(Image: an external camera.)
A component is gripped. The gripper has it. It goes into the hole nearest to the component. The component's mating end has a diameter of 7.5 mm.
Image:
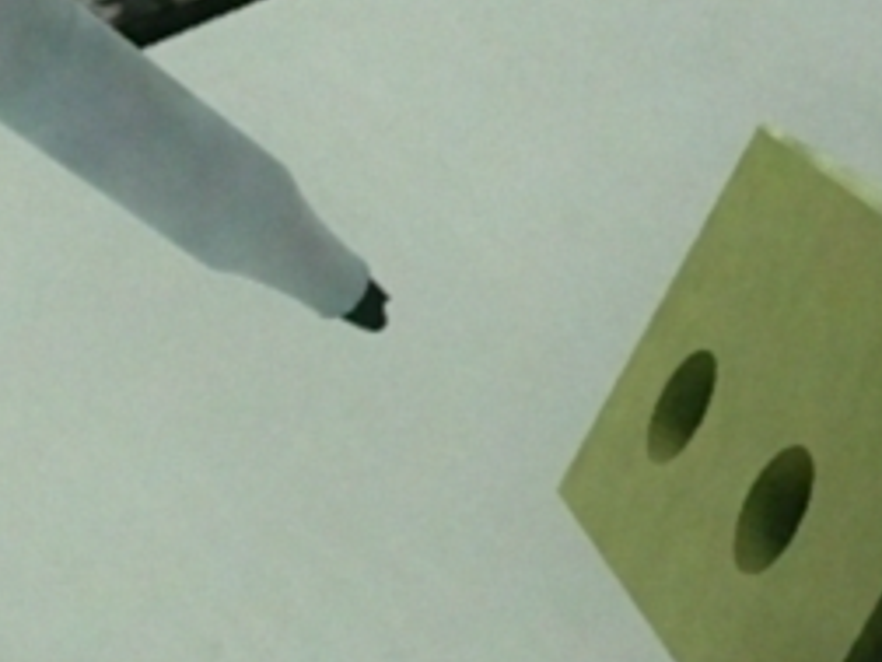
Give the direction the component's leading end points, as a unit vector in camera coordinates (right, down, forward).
[0.69, 0.53, 0.50]

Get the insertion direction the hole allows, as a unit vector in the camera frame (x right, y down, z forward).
[0.86, 0.42, 0.28]

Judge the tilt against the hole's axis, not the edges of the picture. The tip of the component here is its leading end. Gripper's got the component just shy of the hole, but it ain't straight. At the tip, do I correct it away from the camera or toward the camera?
Toward

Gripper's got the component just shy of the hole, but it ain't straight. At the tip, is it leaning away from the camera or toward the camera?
Away

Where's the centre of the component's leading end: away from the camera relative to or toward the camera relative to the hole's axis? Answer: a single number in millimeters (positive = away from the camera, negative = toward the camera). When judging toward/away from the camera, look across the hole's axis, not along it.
0.7

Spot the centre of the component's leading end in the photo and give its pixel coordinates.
(388, 322)

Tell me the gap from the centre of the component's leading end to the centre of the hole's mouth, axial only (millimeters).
29.2 mm

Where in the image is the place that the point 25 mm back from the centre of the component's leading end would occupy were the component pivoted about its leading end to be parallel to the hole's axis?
(31, 153)

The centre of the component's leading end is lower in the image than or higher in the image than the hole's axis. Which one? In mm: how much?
Higher, 0.3 mm

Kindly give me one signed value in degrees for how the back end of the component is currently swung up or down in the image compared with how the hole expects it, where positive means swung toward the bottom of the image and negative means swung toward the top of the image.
-10°

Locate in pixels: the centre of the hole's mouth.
(773, 509)
